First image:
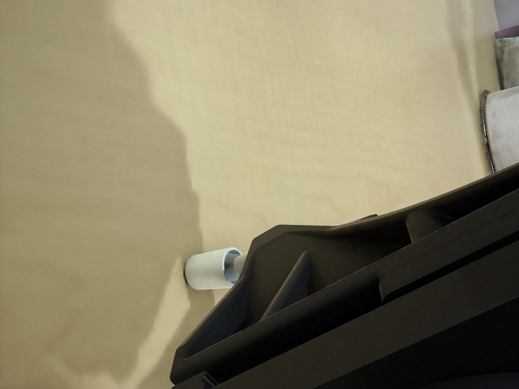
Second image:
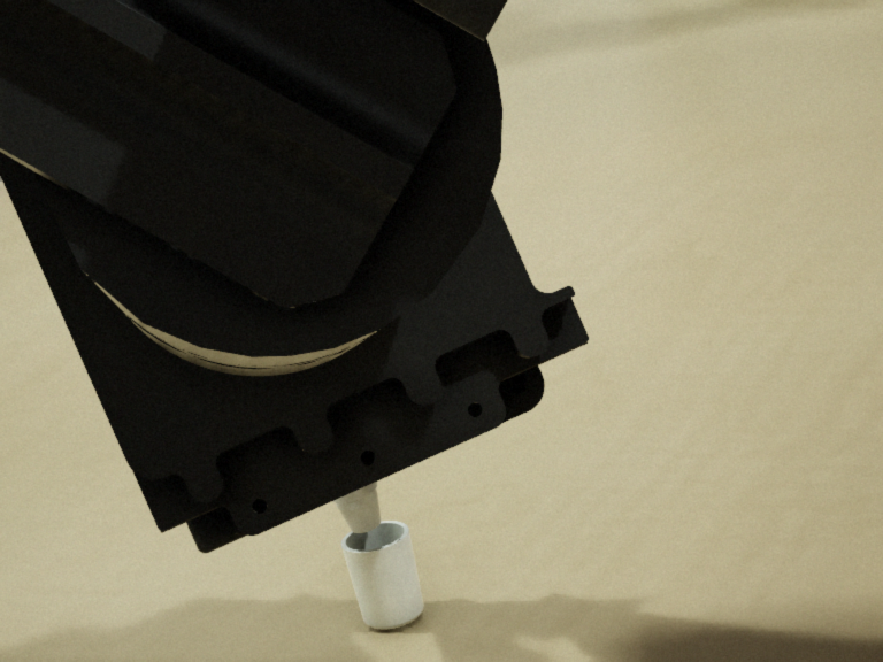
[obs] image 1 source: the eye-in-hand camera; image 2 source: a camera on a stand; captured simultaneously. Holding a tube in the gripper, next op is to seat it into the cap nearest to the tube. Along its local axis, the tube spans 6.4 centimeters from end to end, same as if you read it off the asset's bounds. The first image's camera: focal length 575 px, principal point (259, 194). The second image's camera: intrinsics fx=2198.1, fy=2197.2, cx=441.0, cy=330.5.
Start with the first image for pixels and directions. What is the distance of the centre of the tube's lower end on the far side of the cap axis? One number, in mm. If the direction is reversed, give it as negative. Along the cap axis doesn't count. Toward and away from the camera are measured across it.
-2
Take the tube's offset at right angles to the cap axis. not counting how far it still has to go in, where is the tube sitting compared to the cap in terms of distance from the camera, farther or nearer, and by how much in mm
nearer, 2 mm
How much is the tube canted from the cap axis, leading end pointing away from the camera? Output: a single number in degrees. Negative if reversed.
6
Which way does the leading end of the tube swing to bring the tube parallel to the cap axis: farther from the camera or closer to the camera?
Closer
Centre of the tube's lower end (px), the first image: (238, 265)
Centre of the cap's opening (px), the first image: (234, 267)
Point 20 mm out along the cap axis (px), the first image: (280, 261)
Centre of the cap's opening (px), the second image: (374, 536)
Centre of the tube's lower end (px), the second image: (366, 526)
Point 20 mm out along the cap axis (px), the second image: (354, 452)
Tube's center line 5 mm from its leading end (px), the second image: (359, 507)
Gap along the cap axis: 3 mm
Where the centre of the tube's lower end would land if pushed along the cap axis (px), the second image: (369, 539)
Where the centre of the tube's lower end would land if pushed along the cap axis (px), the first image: (232, 266)
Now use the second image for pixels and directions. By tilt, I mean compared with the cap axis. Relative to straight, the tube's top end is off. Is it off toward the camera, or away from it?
toward
